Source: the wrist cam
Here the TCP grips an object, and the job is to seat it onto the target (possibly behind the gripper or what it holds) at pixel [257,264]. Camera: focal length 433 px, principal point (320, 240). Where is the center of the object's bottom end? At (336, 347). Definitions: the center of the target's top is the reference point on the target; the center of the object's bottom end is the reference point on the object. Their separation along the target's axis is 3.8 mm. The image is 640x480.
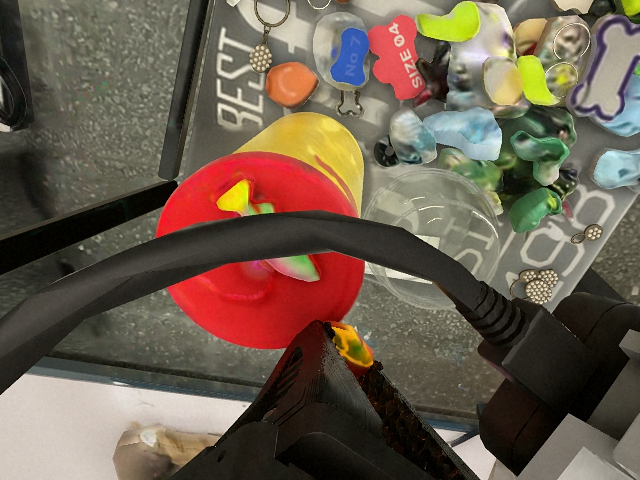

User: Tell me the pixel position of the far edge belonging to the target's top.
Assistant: (242, 347)

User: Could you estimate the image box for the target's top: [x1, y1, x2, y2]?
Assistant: [155, 160, 363, 349]

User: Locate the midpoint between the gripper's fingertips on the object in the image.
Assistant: (335, 350)

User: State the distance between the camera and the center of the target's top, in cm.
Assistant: 17.9 cm

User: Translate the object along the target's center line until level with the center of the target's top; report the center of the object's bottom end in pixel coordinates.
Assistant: (337, 342)

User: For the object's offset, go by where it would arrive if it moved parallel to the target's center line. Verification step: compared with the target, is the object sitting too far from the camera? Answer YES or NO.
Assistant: YES

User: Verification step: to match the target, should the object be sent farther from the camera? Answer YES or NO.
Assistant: NO

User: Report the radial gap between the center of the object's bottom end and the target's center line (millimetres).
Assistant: 49.3 mm
